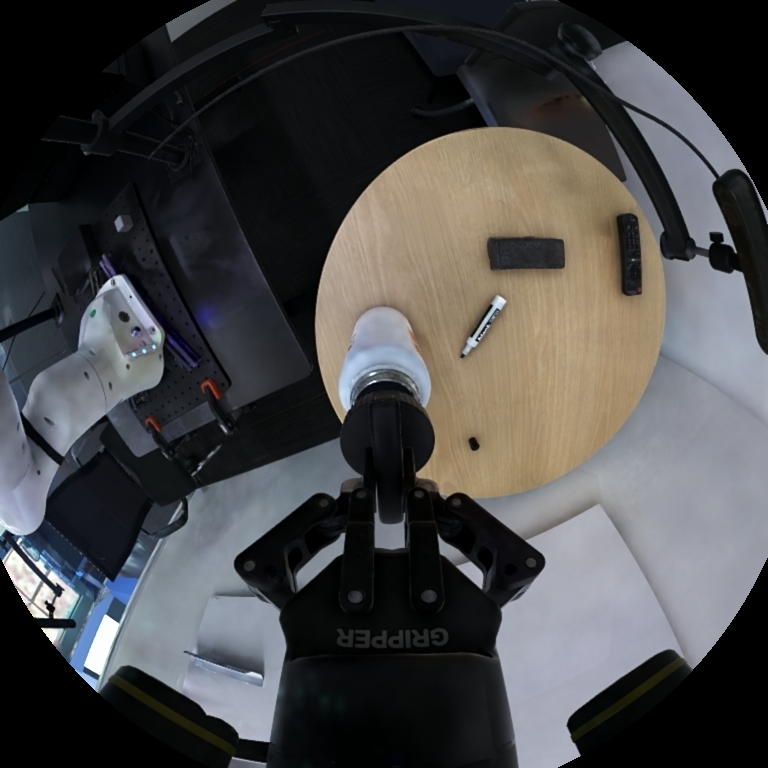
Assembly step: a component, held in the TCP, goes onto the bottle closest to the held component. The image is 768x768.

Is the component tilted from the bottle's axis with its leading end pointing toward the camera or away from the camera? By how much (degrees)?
away, 8.7°
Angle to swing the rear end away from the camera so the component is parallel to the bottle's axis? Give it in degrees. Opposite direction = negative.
+8.7
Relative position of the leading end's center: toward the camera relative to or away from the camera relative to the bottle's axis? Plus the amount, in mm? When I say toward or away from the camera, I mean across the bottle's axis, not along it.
away, 1 mm
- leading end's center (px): (386, 430)
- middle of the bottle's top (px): (385, 409)
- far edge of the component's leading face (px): (388, 467)
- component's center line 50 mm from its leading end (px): (388, 466)
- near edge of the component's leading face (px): (385, 388)
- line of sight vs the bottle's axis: 31.0°
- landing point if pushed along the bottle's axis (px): (386, 410)
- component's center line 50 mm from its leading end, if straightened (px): (388, 475)
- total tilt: 8.7°
